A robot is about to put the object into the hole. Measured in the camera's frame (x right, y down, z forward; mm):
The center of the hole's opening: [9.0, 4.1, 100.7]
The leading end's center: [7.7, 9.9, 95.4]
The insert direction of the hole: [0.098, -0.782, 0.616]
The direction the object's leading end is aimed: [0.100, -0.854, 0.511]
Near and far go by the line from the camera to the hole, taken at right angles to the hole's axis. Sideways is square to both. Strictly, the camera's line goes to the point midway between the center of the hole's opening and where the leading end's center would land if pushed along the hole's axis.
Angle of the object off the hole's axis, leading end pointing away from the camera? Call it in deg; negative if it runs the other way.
-7
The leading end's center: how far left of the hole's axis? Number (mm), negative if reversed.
0.5
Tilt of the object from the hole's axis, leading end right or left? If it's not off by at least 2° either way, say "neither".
neither
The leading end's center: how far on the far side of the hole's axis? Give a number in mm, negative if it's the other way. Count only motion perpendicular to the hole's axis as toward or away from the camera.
-0.5
